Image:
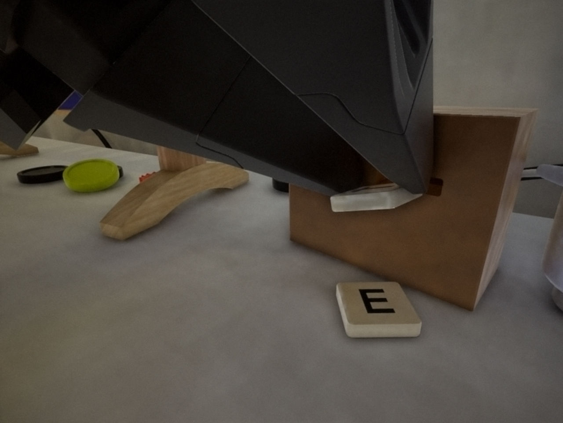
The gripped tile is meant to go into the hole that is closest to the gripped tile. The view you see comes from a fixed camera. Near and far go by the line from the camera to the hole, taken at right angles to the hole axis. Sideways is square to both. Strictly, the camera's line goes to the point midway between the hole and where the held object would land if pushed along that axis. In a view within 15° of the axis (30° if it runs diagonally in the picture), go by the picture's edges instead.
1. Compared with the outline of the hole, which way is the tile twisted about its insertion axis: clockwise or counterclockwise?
It's twisted counterclockwise.
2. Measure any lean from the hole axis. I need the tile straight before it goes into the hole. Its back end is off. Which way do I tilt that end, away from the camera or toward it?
Away from the camera.
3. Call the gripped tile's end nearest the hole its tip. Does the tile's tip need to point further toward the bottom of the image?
No
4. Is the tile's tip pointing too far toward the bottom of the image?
Yes
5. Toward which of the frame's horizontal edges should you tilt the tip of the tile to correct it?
Toward the top edge
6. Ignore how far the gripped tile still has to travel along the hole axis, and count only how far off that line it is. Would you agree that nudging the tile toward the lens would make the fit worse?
No
